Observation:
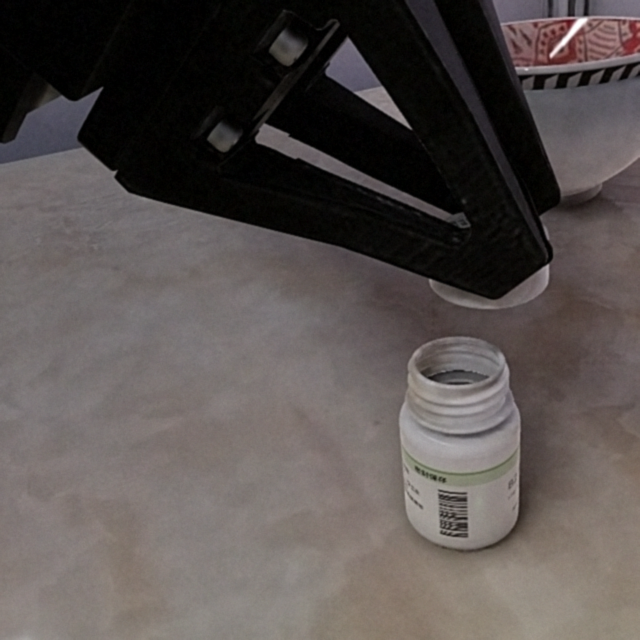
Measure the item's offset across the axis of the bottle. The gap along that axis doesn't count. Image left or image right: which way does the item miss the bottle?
Image right
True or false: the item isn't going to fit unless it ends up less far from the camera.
True
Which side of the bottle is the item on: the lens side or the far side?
the far side
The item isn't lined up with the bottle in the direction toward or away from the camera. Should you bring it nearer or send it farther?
Nearer
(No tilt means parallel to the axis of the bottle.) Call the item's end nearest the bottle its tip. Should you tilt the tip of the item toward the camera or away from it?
toward
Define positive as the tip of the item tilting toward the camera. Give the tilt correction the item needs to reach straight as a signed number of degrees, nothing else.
4
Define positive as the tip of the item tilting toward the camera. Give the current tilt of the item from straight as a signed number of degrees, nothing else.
-4
